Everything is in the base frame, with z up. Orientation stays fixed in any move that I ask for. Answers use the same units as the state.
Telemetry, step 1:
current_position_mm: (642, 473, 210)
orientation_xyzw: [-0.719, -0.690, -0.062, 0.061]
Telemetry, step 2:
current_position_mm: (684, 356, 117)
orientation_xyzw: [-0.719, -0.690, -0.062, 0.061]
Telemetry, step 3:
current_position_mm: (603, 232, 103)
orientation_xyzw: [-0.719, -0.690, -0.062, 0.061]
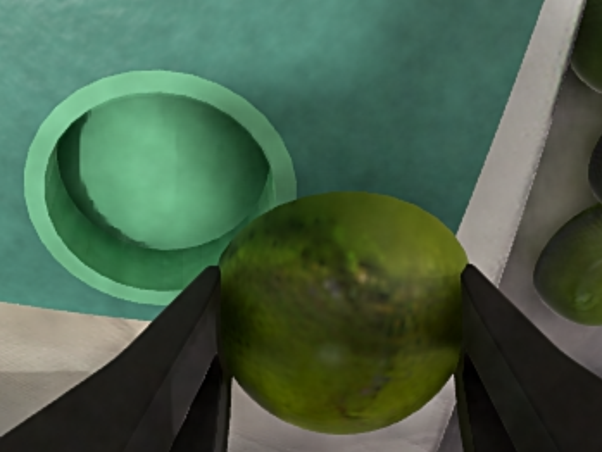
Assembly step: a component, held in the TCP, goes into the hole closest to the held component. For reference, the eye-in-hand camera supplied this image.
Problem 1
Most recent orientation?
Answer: [-0.719, -0.690, -0.062, 0.061]
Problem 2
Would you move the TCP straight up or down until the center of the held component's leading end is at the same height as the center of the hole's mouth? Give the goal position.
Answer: (603, 232, 78)
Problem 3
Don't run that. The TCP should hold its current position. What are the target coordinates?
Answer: (603, 232, 103)
